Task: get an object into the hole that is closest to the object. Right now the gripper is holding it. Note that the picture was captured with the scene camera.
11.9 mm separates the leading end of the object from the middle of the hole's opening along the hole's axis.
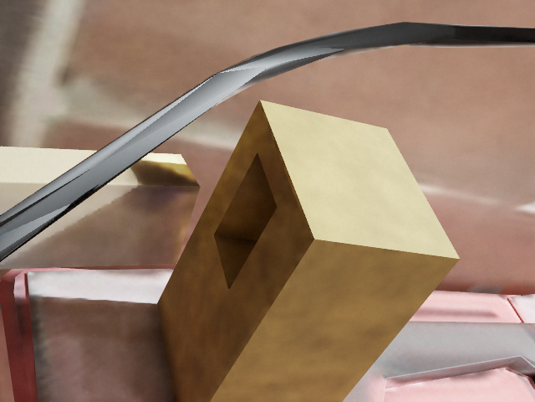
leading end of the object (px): [179, 209]
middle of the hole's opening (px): [242, 222]
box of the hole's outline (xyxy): [213, 152, 277, 290]
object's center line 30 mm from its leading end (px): [95, 208]
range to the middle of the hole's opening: 24.2 cm
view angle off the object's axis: 67.0°
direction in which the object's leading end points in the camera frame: [0.87, 0.02, 0.50]
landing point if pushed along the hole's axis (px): [210, 214]
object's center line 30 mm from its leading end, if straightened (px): [94, 197]

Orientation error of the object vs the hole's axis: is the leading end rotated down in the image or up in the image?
up

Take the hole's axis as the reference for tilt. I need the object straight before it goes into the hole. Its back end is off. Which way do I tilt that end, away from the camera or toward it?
Away from the camera.

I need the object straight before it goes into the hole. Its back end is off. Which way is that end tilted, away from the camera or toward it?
Toward the camera.

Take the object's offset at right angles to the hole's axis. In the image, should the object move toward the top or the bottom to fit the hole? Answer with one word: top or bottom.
bottom

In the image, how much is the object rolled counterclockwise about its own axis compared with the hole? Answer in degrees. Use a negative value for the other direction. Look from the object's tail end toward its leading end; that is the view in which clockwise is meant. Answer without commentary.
9.5

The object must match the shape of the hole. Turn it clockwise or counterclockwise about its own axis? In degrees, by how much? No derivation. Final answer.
clockwise, 9.5°

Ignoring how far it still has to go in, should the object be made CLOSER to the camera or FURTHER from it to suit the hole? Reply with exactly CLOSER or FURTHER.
CLOSER

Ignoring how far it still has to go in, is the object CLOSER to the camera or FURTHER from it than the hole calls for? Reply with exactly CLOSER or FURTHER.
FURTHER
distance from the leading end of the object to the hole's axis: 28.1 mm
